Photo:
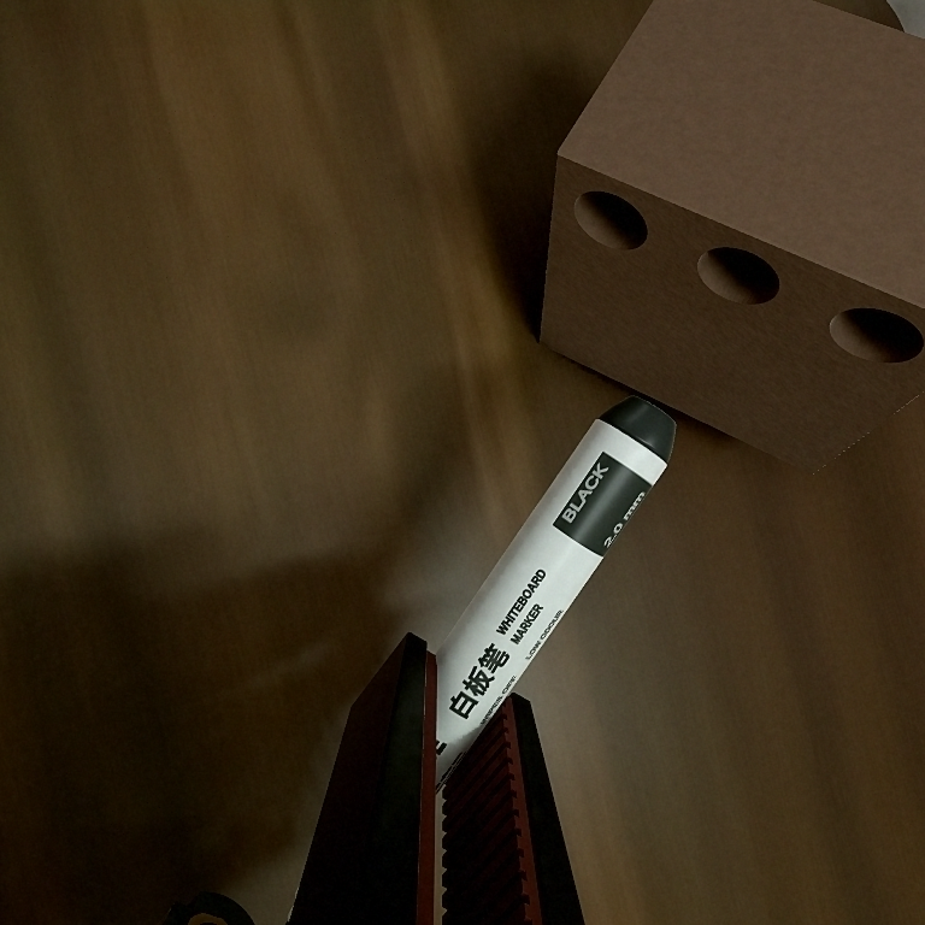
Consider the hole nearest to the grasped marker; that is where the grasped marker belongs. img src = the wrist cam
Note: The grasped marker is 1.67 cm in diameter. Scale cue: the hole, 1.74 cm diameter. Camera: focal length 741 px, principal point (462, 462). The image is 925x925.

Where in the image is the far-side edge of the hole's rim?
(725, 298)
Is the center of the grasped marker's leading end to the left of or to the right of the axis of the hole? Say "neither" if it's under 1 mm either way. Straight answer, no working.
Left
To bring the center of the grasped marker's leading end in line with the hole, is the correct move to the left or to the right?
Right
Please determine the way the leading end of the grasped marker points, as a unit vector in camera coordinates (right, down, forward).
[0.55, -0.83, -0.08]
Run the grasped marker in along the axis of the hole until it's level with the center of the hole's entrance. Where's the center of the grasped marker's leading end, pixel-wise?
(727, 271)
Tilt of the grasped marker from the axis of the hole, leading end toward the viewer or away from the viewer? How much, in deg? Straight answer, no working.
Toward, 17.9°
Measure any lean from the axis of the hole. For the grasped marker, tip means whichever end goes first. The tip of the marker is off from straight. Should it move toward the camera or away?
away
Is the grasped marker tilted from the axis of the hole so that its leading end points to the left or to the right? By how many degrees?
Right, 6.8°
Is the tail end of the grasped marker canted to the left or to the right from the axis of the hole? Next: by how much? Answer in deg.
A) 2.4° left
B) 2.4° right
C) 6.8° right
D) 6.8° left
D
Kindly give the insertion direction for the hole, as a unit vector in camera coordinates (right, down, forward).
[0.50, -0.83, 0.24]
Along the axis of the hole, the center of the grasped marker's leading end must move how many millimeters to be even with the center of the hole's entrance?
35 mm
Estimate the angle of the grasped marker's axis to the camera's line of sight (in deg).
83.3°
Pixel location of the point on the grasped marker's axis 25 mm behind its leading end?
(582, 512)
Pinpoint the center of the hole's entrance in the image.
(737, 276)
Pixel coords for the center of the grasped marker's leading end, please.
(654, 408)
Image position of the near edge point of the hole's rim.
(750, 252)
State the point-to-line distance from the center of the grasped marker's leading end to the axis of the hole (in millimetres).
2 mm
